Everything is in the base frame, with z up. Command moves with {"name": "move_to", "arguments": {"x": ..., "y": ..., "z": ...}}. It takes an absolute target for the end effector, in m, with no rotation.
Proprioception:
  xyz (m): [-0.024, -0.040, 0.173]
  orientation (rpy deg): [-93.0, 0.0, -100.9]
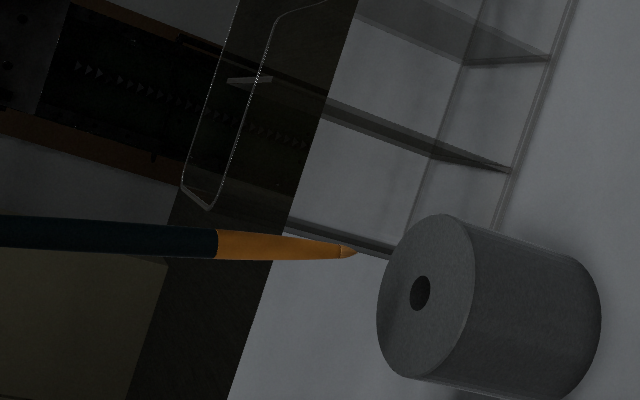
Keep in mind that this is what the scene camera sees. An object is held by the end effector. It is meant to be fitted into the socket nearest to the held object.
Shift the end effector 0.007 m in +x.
{"name": "move_to", "arguments": {"x": -0.017, "y": -0.040, "z": 0.173}}
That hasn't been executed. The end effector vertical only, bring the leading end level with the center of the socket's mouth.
{"name": "move_to", "arguments": {"x": -0.024, "y": -0.040, "z": 0.154}}
